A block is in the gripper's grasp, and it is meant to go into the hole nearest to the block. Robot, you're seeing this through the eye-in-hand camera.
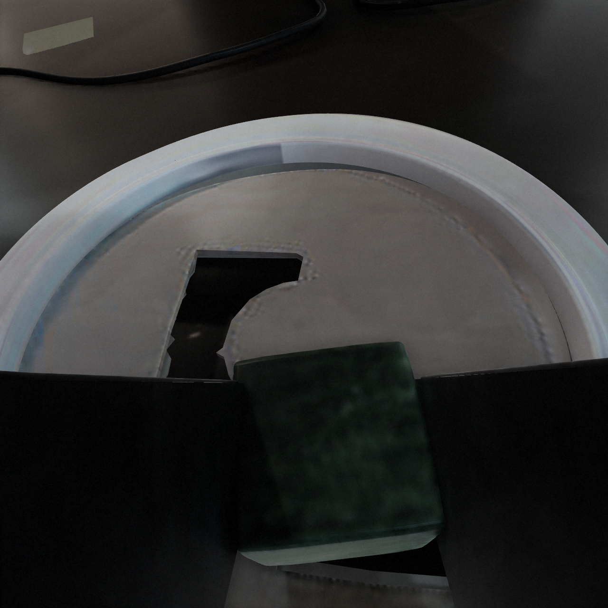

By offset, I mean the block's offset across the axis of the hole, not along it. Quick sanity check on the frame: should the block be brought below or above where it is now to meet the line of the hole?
Below
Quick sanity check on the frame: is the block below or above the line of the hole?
Above
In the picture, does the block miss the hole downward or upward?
It misses upward in the picture.
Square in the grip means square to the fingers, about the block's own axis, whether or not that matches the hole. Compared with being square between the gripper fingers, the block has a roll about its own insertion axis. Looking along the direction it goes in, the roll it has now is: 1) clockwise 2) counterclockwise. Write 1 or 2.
2
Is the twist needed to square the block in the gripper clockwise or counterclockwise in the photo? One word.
clockwise
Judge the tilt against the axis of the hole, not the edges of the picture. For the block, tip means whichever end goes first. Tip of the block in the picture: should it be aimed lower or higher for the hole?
lower
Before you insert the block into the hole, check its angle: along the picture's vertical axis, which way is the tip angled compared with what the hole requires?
Up
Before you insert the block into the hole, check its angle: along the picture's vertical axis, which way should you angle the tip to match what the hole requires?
Down
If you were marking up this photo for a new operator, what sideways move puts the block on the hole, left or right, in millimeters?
Right, 7.6 mm
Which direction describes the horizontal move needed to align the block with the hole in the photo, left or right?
Right
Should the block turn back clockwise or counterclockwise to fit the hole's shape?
clockwise
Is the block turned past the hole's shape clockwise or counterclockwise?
counterclockwise
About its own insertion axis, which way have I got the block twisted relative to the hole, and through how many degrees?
Counterclockwise, through 11 degrees.
